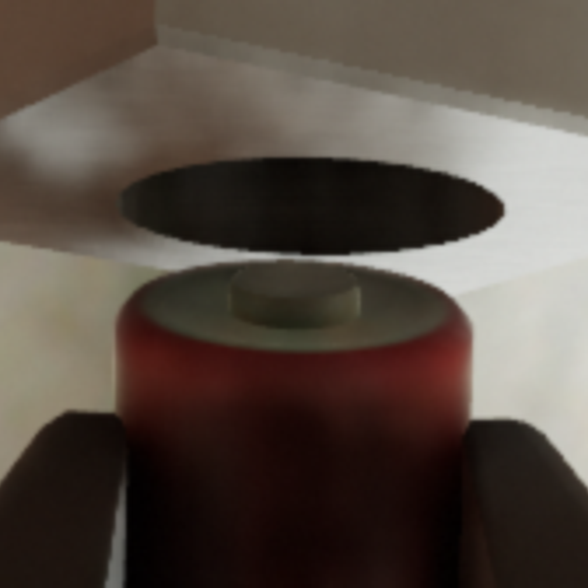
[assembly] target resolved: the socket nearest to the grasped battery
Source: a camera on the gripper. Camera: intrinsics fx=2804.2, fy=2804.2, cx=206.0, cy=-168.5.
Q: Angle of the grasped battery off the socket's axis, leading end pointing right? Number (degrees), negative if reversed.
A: 0.4

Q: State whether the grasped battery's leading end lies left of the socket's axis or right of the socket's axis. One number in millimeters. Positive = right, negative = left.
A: -0.6

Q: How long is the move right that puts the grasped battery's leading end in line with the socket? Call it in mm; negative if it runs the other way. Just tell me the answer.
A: 0.6

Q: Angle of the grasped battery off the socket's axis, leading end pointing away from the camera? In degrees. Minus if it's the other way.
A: -29.2

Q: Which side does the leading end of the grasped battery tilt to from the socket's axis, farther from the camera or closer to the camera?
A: closer

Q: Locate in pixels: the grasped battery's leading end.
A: (294, 274)

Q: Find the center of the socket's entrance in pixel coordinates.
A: (310, 209)

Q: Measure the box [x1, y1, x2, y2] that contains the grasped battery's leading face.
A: [123, 229, 465, 326]

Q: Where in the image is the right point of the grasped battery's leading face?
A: (466, 279)

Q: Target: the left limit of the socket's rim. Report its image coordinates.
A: (115, 205)

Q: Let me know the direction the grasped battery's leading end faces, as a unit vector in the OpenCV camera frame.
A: [0.02, -0.99, -0.12]

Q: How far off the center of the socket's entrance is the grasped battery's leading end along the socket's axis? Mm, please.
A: 3.0 mm

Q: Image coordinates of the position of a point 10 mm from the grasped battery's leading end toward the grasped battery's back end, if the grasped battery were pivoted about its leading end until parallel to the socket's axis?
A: (290, 536)

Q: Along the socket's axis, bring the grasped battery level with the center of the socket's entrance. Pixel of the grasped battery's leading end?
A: (295, 199)
